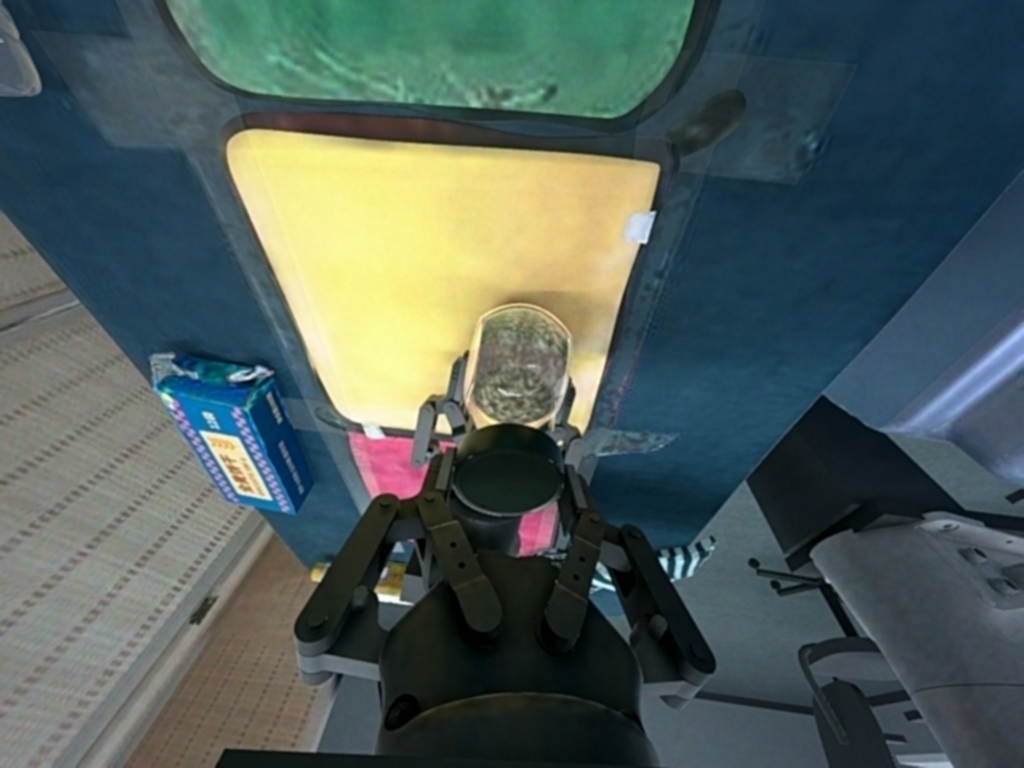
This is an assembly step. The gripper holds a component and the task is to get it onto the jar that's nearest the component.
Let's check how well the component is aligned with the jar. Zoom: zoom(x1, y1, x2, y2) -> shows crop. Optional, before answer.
zoom(430, 380, 590, 540)
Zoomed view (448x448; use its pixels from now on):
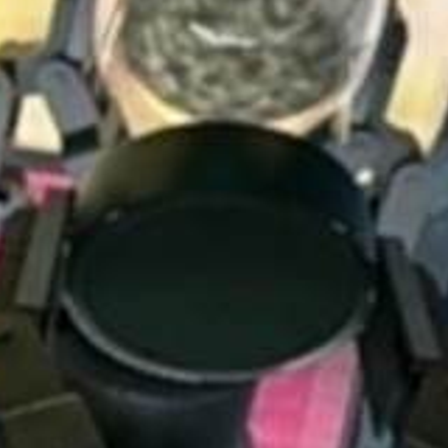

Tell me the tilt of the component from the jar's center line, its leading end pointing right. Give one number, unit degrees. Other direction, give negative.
-5

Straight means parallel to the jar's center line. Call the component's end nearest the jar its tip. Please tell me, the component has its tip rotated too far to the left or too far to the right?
Too far to the left.

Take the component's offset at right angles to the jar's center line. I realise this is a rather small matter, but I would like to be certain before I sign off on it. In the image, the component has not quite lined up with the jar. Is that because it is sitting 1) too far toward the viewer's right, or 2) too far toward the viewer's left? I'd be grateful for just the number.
1

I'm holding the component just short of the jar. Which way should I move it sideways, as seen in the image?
Left.

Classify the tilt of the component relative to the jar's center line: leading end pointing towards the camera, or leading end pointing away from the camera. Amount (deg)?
away, 3°

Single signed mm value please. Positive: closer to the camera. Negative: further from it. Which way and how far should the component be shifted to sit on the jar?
9

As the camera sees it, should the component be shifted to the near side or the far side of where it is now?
the near side
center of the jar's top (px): (226, 81)
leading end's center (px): (221, 225)
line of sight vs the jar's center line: 44°
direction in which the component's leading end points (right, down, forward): [0.01, -0.60, 0.80]

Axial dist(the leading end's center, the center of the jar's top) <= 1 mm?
no
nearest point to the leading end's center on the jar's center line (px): (208, 196)
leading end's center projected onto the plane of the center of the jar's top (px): (237, 110)
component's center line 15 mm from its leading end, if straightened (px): (212, 284)
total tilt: 6°
